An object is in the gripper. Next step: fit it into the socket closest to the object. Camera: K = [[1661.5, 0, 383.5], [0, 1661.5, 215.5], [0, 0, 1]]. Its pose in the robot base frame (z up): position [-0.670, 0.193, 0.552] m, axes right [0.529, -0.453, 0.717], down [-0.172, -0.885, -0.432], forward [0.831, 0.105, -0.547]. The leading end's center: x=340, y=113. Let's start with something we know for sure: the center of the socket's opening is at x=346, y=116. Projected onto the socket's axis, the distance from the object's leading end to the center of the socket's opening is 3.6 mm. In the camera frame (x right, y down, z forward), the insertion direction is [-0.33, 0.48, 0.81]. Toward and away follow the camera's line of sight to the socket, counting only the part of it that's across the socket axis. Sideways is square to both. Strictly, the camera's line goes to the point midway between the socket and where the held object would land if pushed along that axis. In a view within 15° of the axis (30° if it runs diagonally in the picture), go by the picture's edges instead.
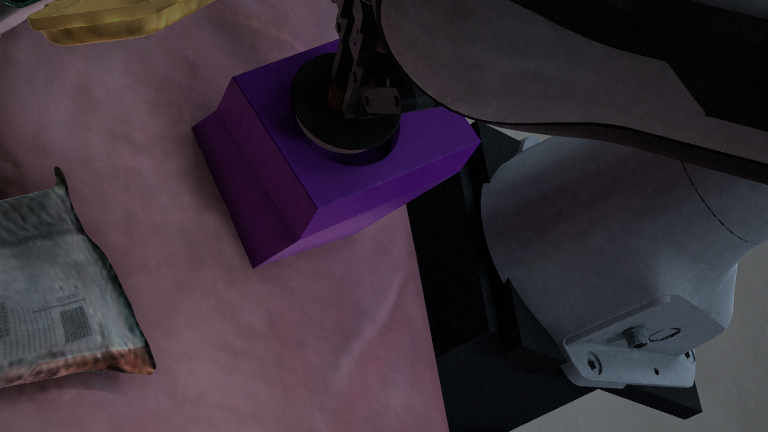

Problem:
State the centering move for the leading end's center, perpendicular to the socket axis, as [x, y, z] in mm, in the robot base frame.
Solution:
[3.7, -1.3, 2.0]

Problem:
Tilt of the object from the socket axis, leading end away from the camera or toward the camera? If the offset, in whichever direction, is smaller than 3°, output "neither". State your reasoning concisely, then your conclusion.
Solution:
Leading end at x=340, y=113
10 mm back along its center line: x=345, y=103
If it were straight, that would be at x=346, y=103
The difference has a component of 0.5 px toward the camera
At about 1.5 px/mm, that's 0.5 / 1.5 = 0.3 mm
Its back end leans asin(0.3 / 10) = 2° that way, so its leading end points away from the camera
=> neither

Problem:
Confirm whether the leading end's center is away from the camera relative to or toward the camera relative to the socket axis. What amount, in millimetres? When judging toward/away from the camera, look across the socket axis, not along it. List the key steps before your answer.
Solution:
Leading end at x=340, y=113, socket at x=346, y=116
Gap along the axis ≈ 3.6 mm
Pushed straight in, it lands at x=338, y=117
Its miss has a component of 4.2 px toward the camera
Scale that way ≈ 1.49 px/mm
Offset = 4.2 / 1.49 = 2.8 mm
=> 2.8 mm toward

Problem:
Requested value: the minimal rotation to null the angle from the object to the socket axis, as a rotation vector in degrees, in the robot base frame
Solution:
[2, 3, 0]

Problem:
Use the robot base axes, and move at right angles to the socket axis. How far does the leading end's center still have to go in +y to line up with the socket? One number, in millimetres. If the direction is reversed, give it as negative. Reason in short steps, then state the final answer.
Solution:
Move right ≈ 3.3 mm, along [0.41, -0.83, 0.37]
Move away from the camera ≈ 2.8 mm, along [0.81, 0.52, 0.27]
y: 3.3 × -0.83 + 2.8 × 0.52 = -1.3 mm
=> -1.3

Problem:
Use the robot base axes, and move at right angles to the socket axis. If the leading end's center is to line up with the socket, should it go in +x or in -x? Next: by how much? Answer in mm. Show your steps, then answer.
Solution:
Move right ≈ 3.3 mm, along [0.41, -0.83, 0.37]
Move away from the camera ≈ 2.8 mm, along [0.81, 0.52, 0.27]
x: 3.3 × 0.41 + 2.8 × 0.81 = 3.6 mm
=> 3.6 mm +x

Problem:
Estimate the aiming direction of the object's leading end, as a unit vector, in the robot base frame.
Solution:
[0.47, -0.21, -0.86]

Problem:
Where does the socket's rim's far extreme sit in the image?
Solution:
x=368, y=78

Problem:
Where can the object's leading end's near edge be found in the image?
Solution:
x=320, y=147

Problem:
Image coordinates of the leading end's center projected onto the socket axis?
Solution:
x=348, y=113
